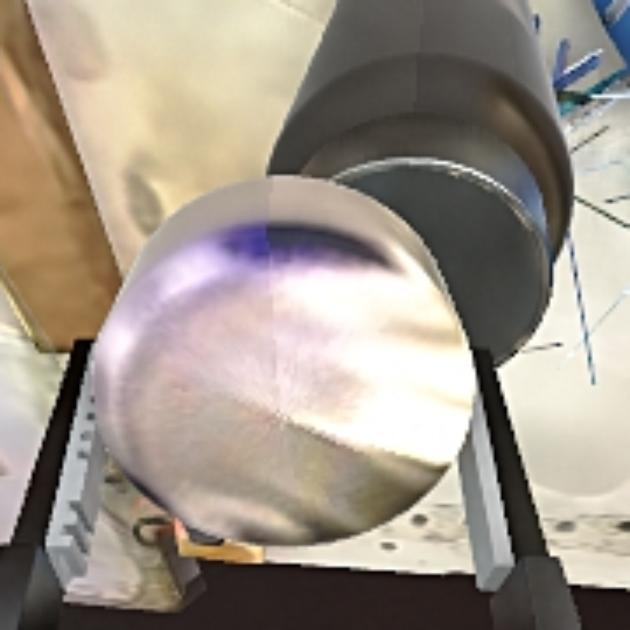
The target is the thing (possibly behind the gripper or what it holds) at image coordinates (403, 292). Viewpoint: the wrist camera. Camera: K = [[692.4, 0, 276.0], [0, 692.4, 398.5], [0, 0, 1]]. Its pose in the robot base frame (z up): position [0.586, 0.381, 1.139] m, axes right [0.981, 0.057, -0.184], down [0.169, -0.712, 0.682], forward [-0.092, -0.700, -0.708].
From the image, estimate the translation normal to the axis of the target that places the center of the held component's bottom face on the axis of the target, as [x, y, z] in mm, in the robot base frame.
[22.9, 7.4, 0.0]
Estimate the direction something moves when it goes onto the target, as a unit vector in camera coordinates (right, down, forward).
[0.18, -0.68, 0.71]
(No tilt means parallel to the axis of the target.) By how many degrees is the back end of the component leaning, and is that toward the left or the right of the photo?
8°, toward the right.
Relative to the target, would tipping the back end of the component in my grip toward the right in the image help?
No
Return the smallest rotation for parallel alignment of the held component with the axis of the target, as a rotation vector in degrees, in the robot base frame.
[10, -8, 0]
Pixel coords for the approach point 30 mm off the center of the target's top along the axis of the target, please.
(395, 387)
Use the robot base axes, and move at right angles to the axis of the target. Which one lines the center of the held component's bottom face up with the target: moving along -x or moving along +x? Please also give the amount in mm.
+x, 23 mm
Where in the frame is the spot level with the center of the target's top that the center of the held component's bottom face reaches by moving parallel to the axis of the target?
(294, 303)
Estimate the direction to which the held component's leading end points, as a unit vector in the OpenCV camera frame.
[0.03, -0.57, 0.82]
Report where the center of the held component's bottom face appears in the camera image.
(284, 340)
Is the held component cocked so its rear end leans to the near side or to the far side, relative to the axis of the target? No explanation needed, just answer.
Near side
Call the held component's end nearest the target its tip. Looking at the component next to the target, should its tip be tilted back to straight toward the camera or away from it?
Its tip should be tilted back toward the camera.
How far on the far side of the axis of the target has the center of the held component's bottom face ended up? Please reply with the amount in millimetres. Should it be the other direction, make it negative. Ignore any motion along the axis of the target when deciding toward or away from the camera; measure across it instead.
8
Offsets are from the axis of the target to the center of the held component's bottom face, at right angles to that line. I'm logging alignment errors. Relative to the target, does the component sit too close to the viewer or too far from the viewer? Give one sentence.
It sits too far from the viewer.
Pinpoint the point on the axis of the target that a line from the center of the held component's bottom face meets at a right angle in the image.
(400, 330)
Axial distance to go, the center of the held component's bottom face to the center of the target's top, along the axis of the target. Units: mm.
13 mm
